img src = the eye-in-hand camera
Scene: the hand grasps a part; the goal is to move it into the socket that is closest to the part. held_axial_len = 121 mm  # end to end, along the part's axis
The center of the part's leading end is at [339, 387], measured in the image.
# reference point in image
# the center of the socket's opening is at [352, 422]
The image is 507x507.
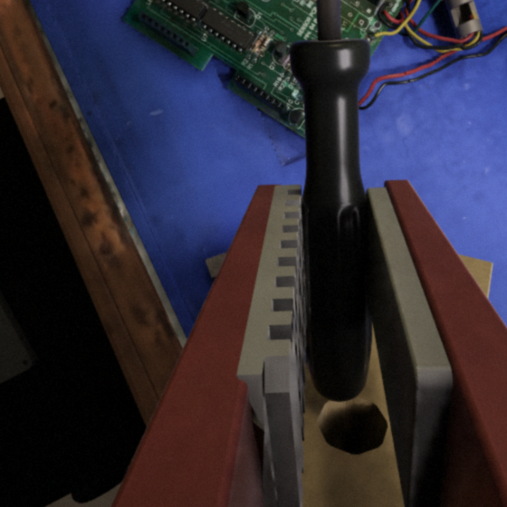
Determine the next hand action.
Swing the part's back end 7 degrees to the right and 3 degrees nearer to the camera, pivoting on its leading end. Shift the part 3.2 mm to the right and 2.1 mm nearer to the camera. Then guide it straight in.
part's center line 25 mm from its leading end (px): [336, 265]
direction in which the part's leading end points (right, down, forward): [0.03, 0.92, 0.39]
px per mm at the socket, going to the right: 5.5
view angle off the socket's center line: 41 degrees
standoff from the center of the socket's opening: 6.0 mm
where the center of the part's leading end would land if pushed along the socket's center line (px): [336, 411]
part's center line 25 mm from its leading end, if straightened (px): [353, 271]
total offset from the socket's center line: 3.8 mm
